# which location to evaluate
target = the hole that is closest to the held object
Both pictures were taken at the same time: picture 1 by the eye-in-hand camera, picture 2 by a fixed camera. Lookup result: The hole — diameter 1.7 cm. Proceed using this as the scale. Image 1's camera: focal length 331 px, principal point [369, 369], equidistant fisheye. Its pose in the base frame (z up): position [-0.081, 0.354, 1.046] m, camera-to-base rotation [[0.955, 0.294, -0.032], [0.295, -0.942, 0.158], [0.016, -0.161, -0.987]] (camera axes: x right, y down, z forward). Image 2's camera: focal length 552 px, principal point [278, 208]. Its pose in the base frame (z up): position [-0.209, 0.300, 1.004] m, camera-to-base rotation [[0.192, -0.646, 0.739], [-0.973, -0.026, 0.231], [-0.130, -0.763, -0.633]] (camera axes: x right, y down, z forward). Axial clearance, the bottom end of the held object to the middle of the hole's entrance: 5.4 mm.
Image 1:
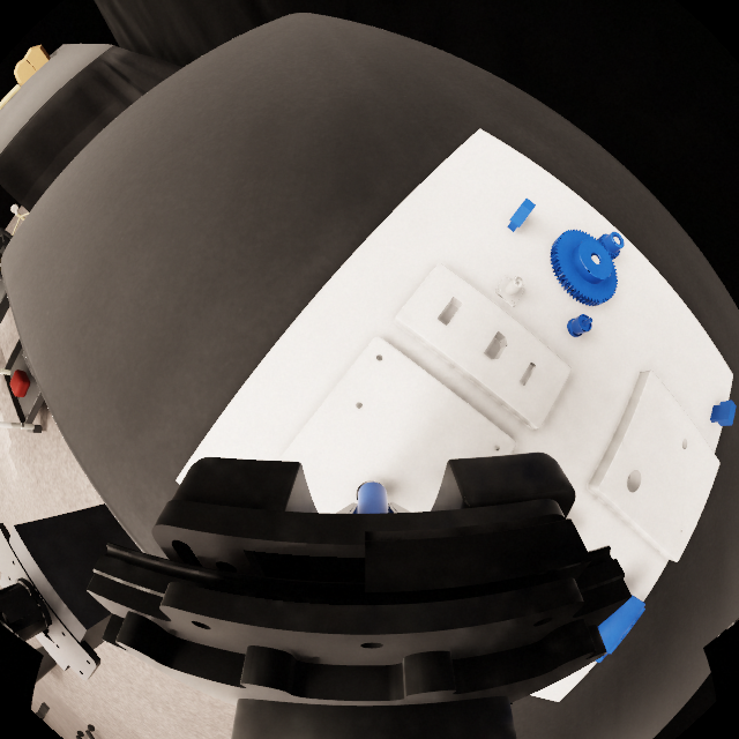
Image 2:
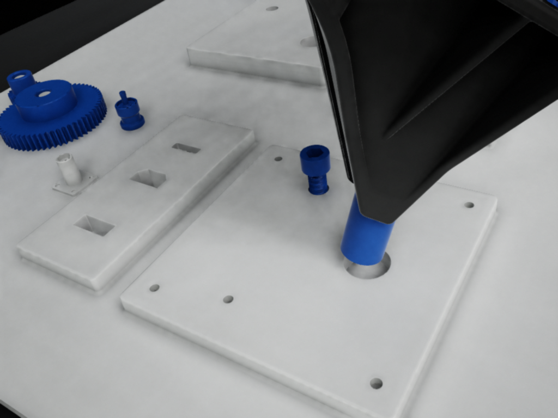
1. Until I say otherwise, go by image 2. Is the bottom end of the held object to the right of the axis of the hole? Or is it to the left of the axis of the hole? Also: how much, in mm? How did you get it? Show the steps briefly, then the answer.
Leading end at [361, 250], hole at [367, 261]
Gap along the axis ≈ 5.4 mm
Pushed straight in, it lands at [362, 261]
Its miss has a component of 4.9 px to the left
Scale that way ≈ 2.72 px/mm
Offset = 4.9 / 2.72 = 1.8 mm
So: left, 1.8 mm
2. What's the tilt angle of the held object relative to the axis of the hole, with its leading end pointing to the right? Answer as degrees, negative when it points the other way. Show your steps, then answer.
Leading end at [361, 250]
10 mm back along its center line: [367, 230]
If it were straight, that would be at [360, 230]
The difference has a component of 7.4 px to the right
At about 2.86 px/mm, that's 7.4 / 2.86 = 2.6 mm
Its back end leans asin(2.6 / 10) = 15° that way, so its leading end points to the left
So: -15
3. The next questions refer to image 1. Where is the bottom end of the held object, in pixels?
[372, 494]
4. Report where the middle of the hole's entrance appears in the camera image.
[371, 495]
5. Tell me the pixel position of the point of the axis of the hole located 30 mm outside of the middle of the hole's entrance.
[372, 507]
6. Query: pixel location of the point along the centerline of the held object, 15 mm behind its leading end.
[372, 507]
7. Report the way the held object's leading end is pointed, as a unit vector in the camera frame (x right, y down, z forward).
[0.00, -0.10, 0.99]
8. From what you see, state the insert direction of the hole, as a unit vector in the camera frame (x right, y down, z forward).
[-0.02, 0.16, 0.99]
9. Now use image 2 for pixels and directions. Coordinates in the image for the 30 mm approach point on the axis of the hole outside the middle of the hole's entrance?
[364, 199]
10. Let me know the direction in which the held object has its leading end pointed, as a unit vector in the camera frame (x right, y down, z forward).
[-0.13, 0.77, 0.62]
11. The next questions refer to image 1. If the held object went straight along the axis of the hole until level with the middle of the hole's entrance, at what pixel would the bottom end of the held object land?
[372, 492]
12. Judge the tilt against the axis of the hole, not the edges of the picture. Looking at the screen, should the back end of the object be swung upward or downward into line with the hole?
upward
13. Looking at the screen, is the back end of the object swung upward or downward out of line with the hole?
downward
